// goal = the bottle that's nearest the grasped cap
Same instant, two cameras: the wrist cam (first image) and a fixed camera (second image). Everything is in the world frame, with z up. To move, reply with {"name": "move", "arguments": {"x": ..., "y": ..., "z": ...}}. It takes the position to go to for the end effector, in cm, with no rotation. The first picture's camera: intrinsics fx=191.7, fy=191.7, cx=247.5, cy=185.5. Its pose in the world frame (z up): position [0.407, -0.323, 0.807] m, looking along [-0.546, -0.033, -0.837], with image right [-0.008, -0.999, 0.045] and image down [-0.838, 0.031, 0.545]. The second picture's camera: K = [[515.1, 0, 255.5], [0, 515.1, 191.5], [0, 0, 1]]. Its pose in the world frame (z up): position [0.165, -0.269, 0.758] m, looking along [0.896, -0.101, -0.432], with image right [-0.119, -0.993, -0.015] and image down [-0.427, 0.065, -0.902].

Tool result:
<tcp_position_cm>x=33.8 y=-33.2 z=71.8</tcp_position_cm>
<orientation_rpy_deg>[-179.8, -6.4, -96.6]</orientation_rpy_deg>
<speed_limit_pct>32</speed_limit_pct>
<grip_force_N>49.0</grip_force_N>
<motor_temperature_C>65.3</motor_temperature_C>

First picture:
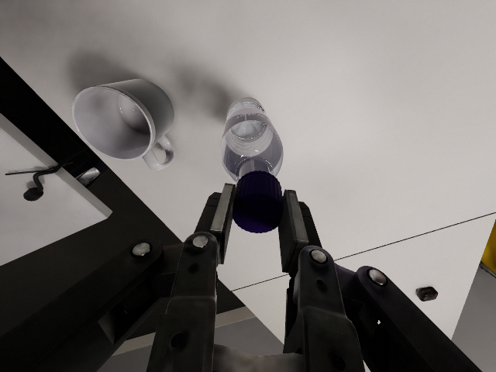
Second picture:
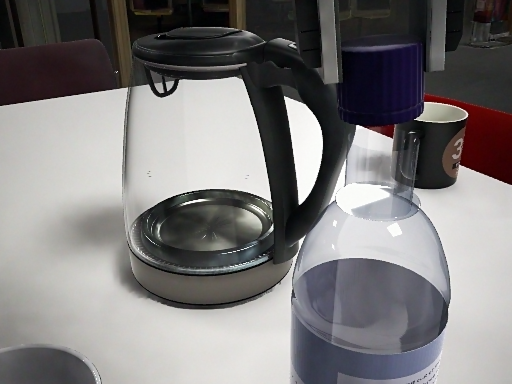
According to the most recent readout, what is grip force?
49.0 N
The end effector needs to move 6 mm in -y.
{"name": "move", "arguments": {"x": 33.8, "y": -33.8, "z": 71.8}}
